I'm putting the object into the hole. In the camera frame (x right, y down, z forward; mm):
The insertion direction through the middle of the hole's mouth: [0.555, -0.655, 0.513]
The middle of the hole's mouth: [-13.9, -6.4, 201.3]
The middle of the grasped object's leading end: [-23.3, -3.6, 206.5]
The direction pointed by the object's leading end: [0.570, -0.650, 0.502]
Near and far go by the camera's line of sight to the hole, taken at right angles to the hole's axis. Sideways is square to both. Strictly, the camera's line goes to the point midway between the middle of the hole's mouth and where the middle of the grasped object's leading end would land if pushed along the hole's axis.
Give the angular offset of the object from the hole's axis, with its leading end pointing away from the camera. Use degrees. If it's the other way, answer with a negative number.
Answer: -1
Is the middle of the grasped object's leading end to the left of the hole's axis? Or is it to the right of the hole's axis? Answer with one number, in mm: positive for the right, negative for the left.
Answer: -4.5
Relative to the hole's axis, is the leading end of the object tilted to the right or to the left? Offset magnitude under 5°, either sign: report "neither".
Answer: neither
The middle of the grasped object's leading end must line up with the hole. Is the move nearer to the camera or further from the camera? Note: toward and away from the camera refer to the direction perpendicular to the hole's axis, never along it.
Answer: nearer
